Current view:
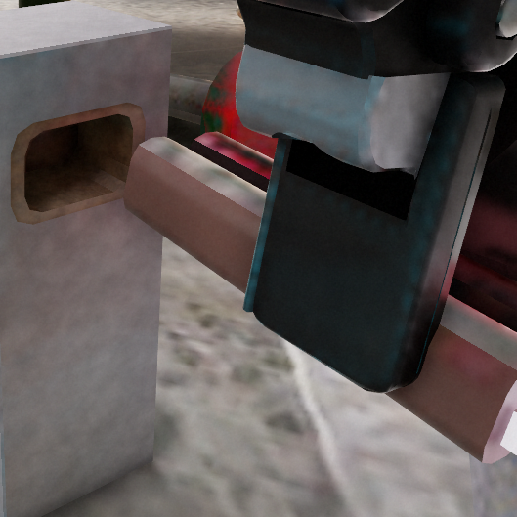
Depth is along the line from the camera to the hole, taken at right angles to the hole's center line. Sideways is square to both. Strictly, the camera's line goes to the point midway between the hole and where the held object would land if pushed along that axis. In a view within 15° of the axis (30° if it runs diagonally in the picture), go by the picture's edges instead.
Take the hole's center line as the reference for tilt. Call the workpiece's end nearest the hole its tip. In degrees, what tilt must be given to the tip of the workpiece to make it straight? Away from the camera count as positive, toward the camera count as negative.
+2°
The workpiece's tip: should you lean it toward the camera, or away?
away
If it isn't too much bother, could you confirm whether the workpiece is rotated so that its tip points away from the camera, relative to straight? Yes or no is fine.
No
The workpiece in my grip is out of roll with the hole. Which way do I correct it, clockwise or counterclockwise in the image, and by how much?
Counterclockwise, by 7°.
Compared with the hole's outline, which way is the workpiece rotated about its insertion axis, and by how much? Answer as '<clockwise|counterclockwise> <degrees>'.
clockwise 7
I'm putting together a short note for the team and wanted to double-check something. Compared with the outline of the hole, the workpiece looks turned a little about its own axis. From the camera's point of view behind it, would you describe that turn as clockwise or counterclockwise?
Clockwise
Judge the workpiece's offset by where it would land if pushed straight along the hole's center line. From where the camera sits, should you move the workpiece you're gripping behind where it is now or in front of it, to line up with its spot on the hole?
In front
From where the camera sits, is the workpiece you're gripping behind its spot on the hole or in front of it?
Behind
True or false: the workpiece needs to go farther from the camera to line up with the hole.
False
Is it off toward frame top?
Yes
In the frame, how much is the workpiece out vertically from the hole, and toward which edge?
6.2 mm, toward the top edge
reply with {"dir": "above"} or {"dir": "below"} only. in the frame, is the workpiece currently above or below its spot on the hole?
{"dir": "above"}
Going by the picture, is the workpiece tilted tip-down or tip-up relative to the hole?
tip-up
